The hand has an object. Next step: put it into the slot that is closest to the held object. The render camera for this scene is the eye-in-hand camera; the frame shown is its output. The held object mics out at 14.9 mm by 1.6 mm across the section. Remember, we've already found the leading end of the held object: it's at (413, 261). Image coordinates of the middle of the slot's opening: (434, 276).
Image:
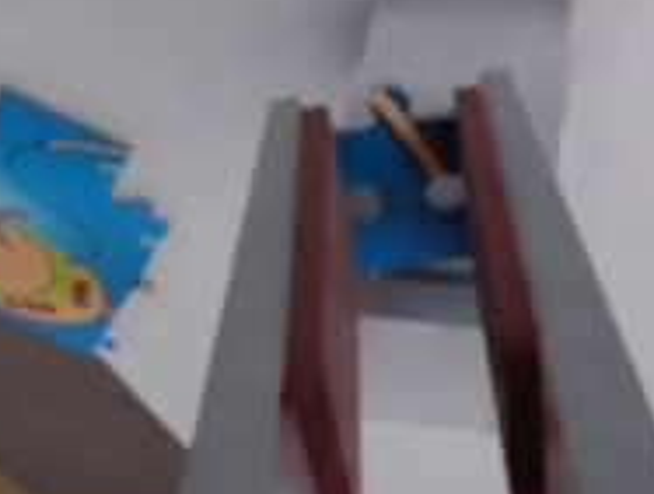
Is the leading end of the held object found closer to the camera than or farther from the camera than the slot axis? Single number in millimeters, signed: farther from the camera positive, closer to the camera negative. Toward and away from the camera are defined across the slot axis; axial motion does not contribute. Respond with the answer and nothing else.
-0.1
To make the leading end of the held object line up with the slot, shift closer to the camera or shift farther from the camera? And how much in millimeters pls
0.1 mm farther
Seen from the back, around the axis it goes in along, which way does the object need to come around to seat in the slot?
Clockwise
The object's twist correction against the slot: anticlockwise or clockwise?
The twist correction is clockwise.
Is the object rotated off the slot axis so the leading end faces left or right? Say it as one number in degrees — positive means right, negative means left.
1
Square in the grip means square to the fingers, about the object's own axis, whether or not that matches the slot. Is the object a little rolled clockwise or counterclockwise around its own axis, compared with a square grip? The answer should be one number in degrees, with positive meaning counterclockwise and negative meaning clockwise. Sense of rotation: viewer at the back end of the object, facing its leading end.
0
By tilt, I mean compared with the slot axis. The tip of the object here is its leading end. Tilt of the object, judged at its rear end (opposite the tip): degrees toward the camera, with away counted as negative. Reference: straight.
-14°
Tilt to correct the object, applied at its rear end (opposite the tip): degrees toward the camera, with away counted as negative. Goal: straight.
14°
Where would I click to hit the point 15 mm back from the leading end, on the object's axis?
(398, 159)
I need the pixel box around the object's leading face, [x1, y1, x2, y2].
[351, 248, 476, 273]
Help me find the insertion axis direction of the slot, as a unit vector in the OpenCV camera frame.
[0.14, 0.74, 0.66]
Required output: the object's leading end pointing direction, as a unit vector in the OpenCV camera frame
[0.15, 0.88, 0.46]
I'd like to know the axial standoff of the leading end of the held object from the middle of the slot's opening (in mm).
3.8
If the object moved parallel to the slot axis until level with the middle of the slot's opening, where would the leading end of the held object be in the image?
(416, 279)
